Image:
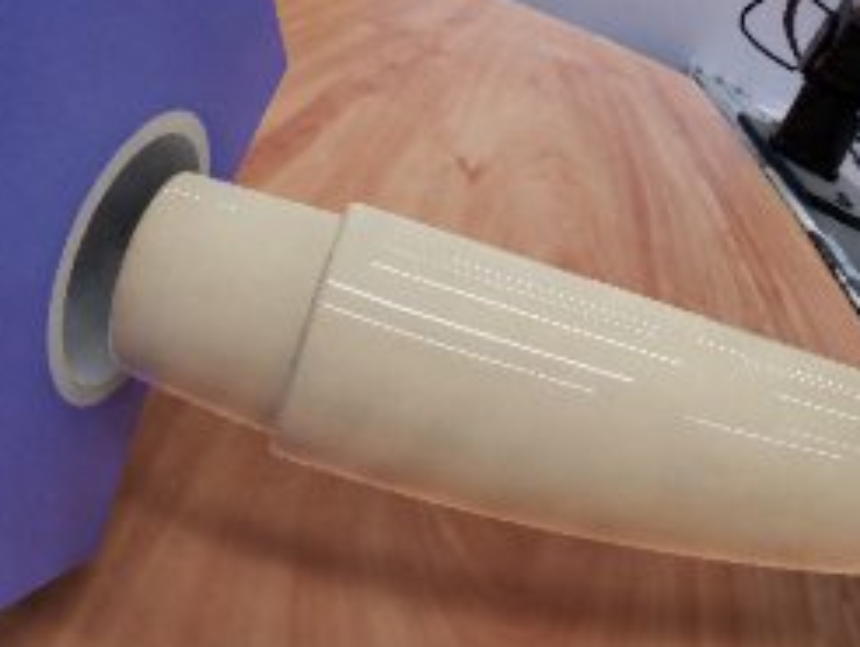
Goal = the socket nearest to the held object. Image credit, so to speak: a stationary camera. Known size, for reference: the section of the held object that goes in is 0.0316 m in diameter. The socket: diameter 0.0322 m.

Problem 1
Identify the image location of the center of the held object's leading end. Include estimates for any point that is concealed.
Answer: (150, 269)
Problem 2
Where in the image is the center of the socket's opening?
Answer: (138, 261)
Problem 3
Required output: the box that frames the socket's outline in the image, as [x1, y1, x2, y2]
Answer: [62, 133, 200, 385]
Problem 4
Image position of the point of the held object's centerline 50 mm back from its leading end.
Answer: (536, 396)
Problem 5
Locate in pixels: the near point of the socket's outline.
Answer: (82, 236)
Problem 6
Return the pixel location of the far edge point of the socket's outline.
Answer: (176, 278)
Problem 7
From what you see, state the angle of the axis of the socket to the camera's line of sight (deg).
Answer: 67°
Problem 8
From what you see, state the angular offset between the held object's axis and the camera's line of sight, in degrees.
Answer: 74°
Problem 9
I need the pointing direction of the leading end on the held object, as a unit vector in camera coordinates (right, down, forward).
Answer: [-0.93, -0.32, -0.18]
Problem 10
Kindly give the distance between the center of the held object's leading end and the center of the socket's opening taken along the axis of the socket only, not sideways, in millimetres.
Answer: 1.8 mm
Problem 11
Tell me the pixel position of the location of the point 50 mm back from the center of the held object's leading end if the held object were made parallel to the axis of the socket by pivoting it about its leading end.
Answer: (541, 419)
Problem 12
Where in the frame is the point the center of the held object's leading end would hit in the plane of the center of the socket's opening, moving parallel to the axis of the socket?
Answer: (138, 264)
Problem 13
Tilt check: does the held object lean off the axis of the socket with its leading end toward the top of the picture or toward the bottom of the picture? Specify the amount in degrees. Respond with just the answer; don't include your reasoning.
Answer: down, 3°
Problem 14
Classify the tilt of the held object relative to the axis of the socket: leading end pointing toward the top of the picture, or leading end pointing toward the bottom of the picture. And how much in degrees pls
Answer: down, 3°
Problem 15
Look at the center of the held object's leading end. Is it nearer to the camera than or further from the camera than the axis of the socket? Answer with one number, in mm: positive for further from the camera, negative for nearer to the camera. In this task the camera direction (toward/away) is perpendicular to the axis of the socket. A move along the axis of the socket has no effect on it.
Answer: 0.4
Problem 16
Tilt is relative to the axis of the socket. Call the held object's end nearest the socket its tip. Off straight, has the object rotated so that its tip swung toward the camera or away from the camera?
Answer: Toward the camera
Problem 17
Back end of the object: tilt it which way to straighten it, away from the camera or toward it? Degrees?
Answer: Toward the camera, 5°
